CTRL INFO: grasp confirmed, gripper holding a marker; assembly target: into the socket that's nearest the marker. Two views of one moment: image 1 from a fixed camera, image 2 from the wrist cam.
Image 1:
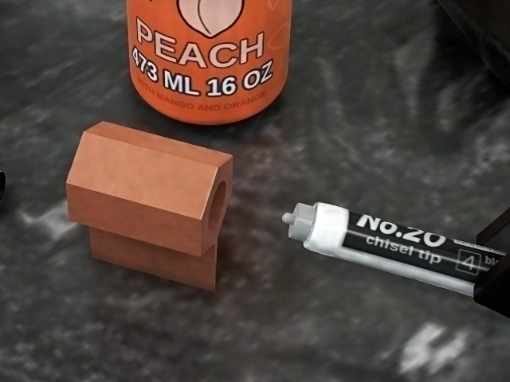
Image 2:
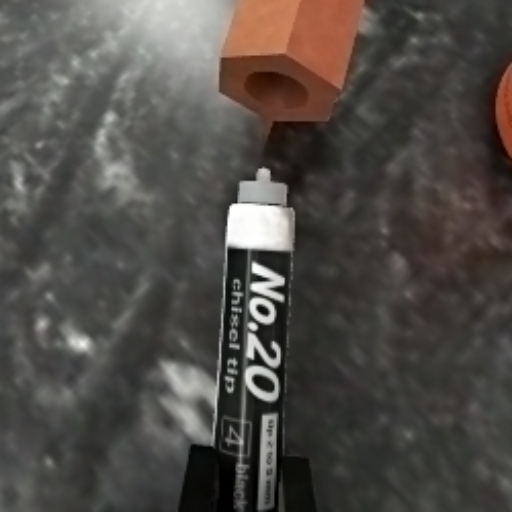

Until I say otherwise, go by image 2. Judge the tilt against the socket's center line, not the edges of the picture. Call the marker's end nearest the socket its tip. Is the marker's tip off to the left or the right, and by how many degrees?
The left, 13°

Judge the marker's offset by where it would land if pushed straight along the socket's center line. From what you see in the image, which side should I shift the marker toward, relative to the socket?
The left

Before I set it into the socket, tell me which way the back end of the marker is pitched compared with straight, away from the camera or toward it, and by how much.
Away from the camera by 15°

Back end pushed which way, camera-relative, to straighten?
Toward the camera.

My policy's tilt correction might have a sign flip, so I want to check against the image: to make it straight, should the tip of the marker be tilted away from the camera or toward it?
The tip should be tilted away from the camera.
